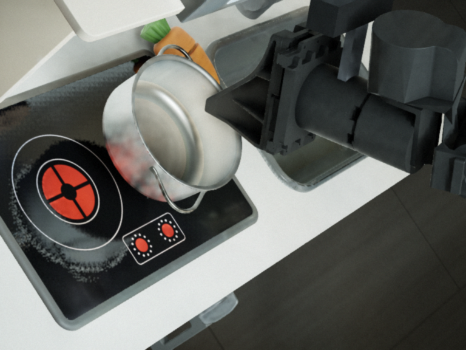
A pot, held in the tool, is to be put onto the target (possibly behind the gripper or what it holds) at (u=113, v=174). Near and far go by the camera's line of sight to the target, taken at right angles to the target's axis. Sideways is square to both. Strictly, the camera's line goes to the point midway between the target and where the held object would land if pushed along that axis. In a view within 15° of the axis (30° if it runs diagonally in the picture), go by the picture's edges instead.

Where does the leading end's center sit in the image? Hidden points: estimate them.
(148, 143)
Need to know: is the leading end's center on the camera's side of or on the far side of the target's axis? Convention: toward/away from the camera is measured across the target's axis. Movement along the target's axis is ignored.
far side
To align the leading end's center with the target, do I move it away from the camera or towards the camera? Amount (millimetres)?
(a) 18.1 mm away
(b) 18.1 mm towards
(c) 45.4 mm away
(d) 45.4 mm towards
b
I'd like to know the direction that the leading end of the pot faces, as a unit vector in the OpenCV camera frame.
[-0.68, 0.34, 0.65]
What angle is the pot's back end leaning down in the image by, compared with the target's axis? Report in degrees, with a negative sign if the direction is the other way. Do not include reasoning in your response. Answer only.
+7.8
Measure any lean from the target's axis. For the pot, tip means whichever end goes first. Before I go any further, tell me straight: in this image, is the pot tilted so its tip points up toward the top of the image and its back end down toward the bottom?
Yes
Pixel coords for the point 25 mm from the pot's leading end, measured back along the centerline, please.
(167, 133)
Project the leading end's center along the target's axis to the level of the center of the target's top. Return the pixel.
(123, 164)
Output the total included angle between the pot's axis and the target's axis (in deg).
8.1
